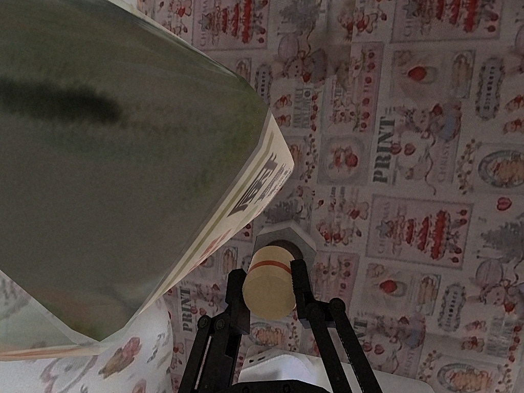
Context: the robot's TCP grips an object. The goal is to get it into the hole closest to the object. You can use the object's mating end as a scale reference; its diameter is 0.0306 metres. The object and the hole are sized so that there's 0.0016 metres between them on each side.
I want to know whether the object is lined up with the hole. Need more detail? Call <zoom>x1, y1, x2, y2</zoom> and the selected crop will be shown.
<zoom>220, 210, 330, 320</zoom>
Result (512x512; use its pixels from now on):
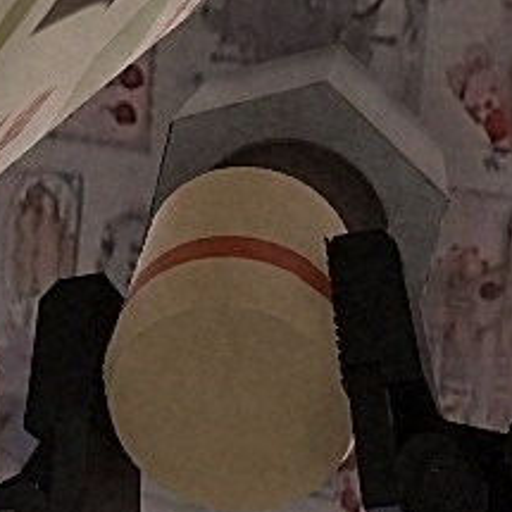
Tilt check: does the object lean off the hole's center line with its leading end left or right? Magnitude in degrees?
left, 6.7°
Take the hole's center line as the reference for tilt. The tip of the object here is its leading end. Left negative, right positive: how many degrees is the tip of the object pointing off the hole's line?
-6.7°
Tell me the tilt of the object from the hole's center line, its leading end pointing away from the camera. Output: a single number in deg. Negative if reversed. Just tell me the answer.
-9.1
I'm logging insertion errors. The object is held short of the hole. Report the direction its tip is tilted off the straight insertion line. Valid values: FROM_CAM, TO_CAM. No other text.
TO_CAM
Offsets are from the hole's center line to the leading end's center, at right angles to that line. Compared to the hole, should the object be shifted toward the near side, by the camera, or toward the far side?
Toward the far side, 3.9 mm.
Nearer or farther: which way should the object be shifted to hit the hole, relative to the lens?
Farther
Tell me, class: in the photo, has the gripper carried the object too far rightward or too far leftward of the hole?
It has carried it too far leftward.
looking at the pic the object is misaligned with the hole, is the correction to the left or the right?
to the right
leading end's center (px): x=249, y=261
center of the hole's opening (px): x=287, y=236
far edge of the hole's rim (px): x=256, y=327
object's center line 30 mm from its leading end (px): x=228, y=405
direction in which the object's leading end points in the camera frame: [0.13, -0.25, 0.96]
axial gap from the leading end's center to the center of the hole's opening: 24.3 mm
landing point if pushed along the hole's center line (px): x=270, y=206
